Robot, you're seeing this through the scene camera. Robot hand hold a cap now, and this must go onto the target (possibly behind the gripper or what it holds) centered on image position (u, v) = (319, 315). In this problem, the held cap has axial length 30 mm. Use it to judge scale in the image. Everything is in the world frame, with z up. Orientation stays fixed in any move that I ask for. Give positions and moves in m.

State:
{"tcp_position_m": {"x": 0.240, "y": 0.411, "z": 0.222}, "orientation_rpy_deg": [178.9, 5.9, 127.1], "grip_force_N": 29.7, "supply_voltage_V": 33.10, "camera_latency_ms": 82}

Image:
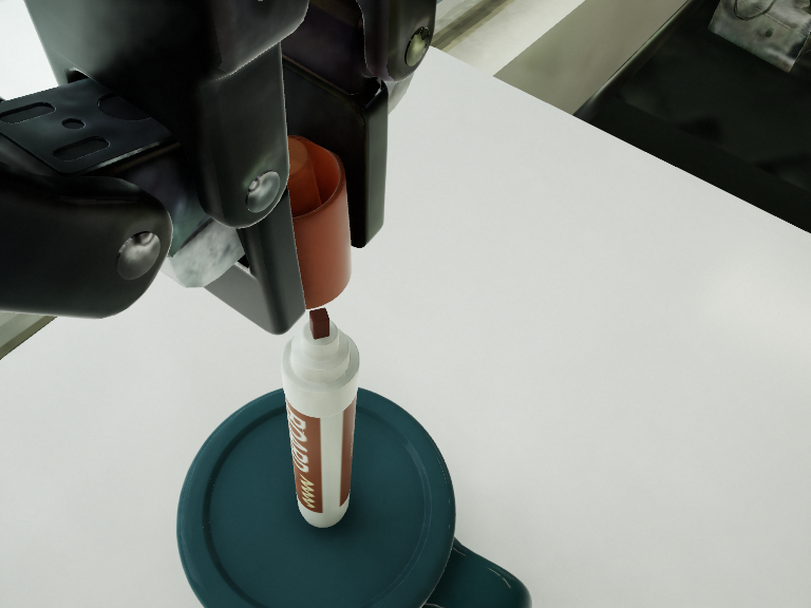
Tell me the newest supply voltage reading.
33.10 V
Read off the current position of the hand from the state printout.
{"x": 0.240, "y": 0.411, "z": 0.222}
